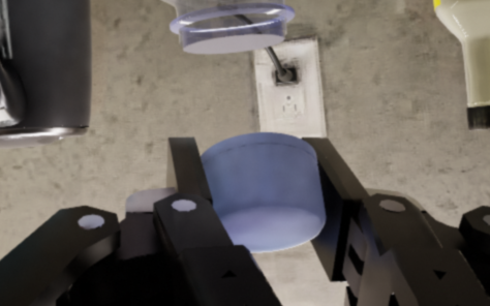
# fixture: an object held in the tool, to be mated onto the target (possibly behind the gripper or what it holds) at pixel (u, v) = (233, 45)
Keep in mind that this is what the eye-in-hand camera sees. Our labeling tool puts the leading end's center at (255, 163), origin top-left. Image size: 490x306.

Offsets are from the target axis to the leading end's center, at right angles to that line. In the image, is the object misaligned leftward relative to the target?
No

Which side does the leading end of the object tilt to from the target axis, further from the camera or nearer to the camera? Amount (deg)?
Further, 30°

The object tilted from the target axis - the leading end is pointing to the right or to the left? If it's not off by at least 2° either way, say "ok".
ok

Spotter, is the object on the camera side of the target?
No

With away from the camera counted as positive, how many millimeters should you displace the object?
-5.9 mm
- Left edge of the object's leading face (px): (196, 169)
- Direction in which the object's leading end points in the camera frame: [-0.02, -0.85, 0.53]
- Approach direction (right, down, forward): [-0.08, -1.00, 0.03]

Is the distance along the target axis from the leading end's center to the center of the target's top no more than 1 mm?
No
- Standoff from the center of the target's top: 29.7 mm
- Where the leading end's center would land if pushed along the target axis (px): (245, 47)
